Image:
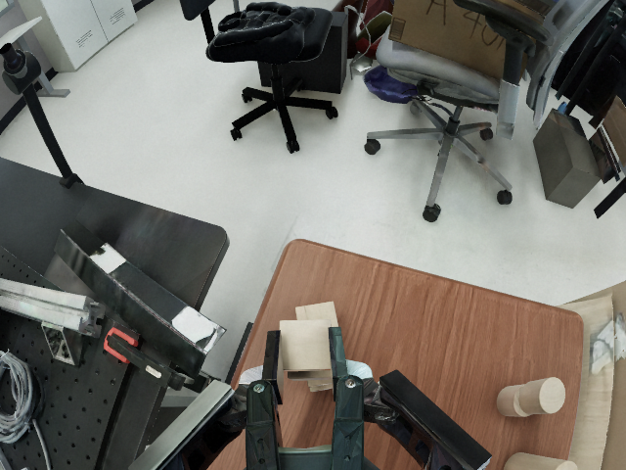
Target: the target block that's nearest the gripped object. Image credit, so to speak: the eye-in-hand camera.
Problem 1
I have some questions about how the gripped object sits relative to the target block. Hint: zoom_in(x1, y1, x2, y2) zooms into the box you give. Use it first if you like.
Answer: zoom_in(270, 300, 390, 420)
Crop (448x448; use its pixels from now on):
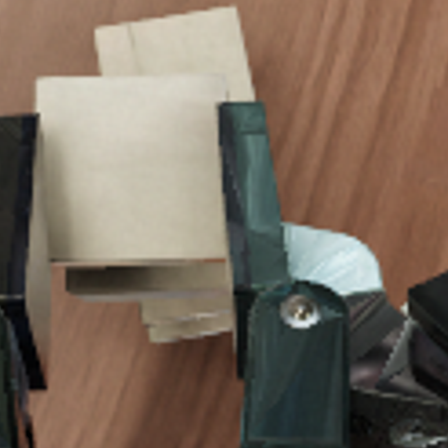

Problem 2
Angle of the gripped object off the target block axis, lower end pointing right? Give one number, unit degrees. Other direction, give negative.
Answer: 0

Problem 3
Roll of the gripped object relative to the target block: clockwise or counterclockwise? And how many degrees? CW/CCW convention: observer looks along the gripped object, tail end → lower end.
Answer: Clockwise, 1°

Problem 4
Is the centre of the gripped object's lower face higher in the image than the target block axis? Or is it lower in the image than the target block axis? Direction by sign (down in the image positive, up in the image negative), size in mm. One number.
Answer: -3
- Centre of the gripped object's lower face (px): (137, 178)
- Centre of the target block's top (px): (150, 202)
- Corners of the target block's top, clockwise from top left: (60, 117), (233, 110), (244, 287), (64, 295)
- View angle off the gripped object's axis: 8°
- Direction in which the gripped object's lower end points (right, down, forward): [0.03, 0.47, 0.88]

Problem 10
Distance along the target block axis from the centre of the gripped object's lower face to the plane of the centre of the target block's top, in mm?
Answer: Hard to tell when looking along the axis: about 0 to 9 mm. A look from the side would settle it.
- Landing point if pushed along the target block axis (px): (139, 183)
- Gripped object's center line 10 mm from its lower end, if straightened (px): (134, 169)
